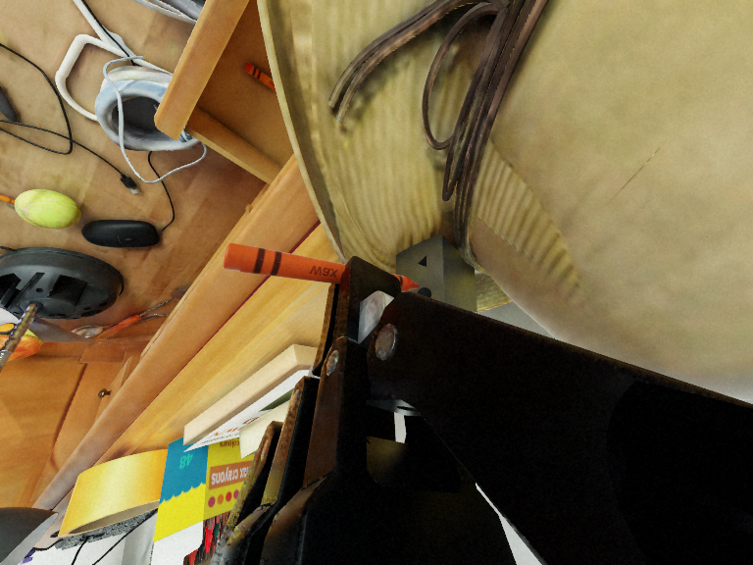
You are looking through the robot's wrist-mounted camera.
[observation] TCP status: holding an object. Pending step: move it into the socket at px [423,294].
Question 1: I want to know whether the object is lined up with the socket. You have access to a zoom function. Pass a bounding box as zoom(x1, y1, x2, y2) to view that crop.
zoom(380, 230, 480, 330)
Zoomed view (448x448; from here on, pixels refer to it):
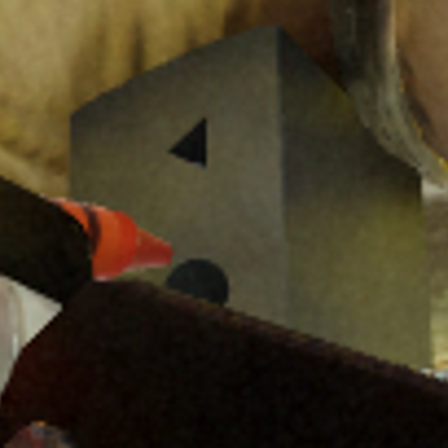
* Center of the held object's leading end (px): [166, 254]
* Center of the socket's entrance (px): [195, 291]
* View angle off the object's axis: 38 degrees
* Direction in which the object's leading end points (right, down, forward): [0.74, 0.11, 0.67]
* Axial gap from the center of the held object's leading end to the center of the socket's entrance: 1.4 cm
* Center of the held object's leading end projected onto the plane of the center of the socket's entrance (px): [238, 272]
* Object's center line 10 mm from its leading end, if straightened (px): [106, 239]
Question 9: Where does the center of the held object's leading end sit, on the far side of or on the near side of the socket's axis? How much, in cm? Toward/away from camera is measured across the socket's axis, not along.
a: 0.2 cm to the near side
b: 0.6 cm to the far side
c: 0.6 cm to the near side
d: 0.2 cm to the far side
c
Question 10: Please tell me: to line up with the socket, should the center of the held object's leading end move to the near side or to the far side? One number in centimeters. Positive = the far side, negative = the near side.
0.6
